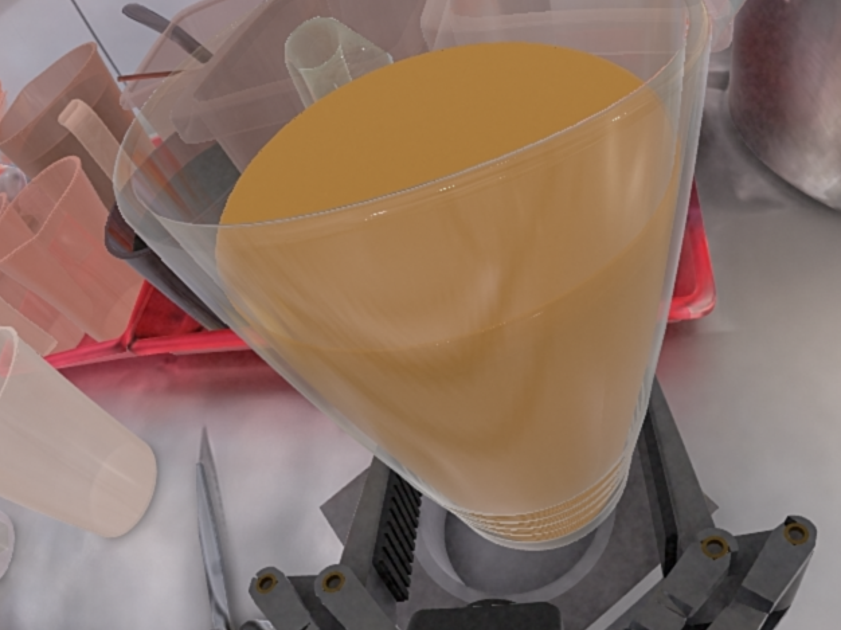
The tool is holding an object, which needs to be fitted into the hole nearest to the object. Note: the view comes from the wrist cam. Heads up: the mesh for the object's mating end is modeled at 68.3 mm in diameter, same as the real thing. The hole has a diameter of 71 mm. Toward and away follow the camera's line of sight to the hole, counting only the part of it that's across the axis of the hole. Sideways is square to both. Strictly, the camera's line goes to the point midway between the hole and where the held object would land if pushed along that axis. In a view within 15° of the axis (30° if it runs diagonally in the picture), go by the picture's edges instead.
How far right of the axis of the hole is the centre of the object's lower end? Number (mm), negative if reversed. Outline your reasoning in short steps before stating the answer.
Leading end at (537, 464), hole at (507, 501)
Gap along the axis ≈ 14.8 mm
Pushed straight in, it lands at (542, 479)
Its miss has a component of 41.5 px right
Scale that way ≈ 2.65 px/mm
Offset = 41.5 / 2.65 = 15.7 mm
So: 15.7
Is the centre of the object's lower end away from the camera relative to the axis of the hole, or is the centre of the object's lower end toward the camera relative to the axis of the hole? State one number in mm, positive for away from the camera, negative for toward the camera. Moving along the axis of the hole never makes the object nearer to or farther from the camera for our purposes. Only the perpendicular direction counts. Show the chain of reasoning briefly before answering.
Leading end at (537, 464), hole at (507, 501)
Gap along the axis ≈ 14.8 mm
Pushed straight in, it lands at (542, 479)
Its miss has a component of 5.2 px away from the camera
Scale that way ≈ 2.46 px/mm
Offset = 5.2 / 2.46 = 2.1 mm
So: 2.1
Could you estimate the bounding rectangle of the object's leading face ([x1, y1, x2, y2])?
[451, 387, 626, 550]
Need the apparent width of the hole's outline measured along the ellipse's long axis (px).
186 px
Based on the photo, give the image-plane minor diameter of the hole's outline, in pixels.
173 px
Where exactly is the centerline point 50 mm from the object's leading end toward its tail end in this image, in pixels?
(513, 396)
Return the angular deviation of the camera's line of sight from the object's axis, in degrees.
23°
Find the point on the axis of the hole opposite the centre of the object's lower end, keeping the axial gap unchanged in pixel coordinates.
(499, 488)
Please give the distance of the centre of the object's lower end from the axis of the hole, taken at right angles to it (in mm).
15.8 mm
